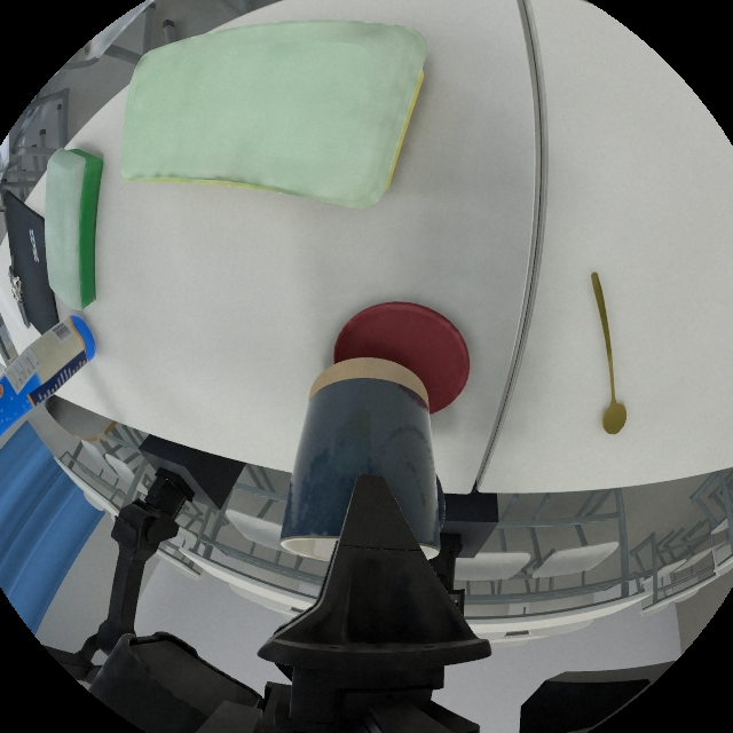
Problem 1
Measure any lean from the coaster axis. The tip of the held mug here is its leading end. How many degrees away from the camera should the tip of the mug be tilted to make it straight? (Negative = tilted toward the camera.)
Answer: 7°

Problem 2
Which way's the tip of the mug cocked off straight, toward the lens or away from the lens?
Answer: Toward

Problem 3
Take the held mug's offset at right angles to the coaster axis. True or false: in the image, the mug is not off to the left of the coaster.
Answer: False

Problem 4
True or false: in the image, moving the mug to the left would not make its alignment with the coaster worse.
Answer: False

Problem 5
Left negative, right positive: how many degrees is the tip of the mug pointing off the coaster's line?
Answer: -10°

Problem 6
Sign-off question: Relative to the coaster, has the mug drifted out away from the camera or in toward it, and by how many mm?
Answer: Out away from the camera, 22 mm
